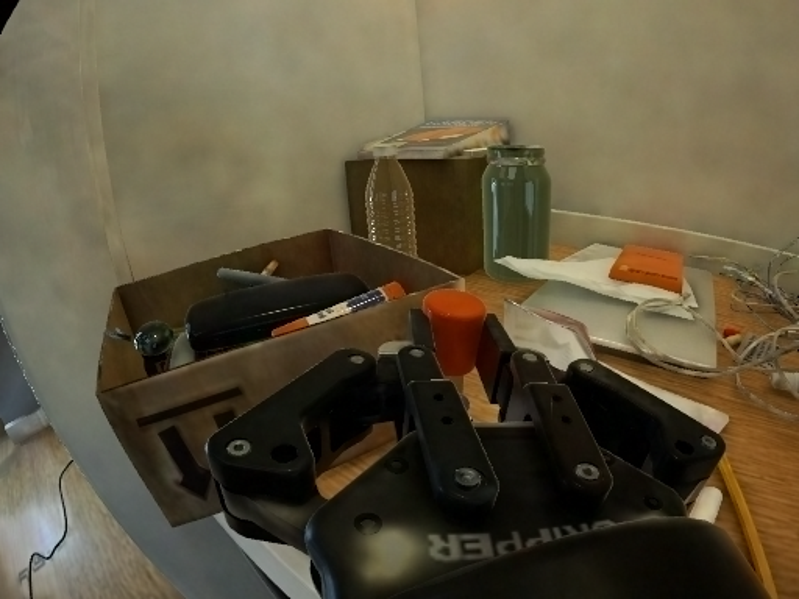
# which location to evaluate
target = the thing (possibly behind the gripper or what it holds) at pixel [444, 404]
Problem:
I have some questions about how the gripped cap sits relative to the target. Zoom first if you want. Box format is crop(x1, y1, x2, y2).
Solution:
crop(370, 250, 560, 440)
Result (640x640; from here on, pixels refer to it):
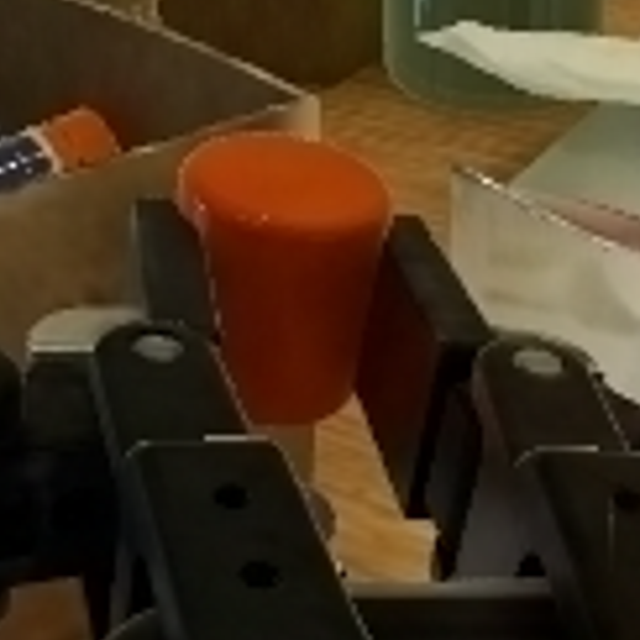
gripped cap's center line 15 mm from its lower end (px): (273, 268)
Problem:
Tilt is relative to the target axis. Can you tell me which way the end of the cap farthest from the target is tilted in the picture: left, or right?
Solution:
Right
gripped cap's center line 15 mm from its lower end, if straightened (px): (252, 265)
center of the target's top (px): (252, 522)
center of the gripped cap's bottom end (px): (255, 367)
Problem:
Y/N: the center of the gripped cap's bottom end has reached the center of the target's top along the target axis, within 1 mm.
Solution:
no
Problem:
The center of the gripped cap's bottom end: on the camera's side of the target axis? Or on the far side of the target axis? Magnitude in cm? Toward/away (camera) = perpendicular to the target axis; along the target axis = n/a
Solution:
1.2 cm to the far side
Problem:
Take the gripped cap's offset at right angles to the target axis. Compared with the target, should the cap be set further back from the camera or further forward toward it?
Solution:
Further forward
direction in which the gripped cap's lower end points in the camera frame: [-0.09, 0.89, 0.45]
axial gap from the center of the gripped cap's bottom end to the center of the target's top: 1.6 cm
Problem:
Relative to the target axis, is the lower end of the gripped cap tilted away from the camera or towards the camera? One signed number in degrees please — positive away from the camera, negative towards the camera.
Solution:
2
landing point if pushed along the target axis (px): (257, 465)
